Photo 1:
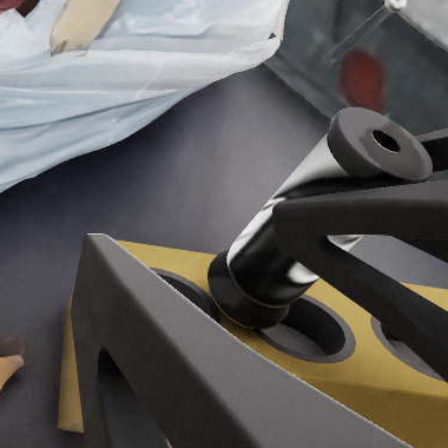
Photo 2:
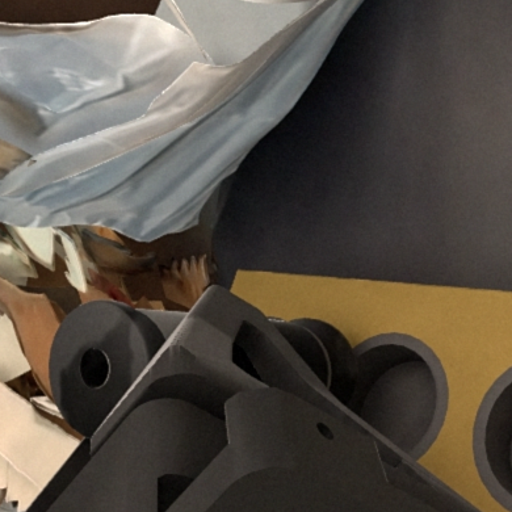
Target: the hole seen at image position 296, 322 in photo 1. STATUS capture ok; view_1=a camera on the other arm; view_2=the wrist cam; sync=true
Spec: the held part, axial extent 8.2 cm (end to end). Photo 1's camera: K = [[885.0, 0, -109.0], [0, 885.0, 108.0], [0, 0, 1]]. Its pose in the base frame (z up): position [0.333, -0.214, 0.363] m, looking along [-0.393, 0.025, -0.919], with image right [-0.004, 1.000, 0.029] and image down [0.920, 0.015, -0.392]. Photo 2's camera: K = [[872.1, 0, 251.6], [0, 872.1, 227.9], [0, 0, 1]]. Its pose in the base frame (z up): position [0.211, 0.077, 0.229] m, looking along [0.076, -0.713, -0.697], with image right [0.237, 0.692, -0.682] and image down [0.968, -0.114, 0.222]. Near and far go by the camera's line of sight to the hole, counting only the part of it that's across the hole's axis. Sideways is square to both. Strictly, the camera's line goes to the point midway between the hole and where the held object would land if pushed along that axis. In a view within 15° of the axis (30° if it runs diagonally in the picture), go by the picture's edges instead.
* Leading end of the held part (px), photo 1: [243, 293]
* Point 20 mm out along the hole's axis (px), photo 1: [315, 277]
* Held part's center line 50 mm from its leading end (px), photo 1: [324, 208]
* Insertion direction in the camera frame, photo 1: [-0.11, 0.87, 0.48]
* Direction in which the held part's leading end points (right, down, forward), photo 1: [-0.21, 0.67, 0.71]
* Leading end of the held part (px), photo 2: [314, 372]
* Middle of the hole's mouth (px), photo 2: [381, 401]
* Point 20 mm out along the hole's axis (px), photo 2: [339, 377]
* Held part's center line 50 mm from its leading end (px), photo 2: [197, 370]
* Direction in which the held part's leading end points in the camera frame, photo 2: [0.58, 0.14, 0.80]
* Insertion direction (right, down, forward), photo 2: [0.62, 0.43, 0.66]
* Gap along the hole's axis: 0.6 cm
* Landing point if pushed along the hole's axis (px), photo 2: [327, 380]
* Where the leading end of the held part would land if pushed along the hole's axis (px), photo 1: [237, 308]
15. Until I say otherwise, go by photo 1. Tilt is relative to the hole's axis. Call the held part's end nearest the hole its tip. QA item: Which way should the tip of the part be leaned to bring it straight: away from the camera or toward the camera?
The tip should be leaned 12° toward the camera.
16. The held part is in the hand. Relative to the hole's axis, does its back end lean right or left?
Right
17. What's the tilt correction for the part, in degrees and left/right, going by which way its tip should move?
15° right
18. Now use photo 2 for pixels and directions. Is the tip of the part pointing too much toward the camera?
No
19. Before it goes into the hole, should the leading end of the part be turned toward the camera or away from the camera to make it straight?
toward
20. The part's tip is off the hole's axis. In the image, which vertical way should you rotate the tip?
Down
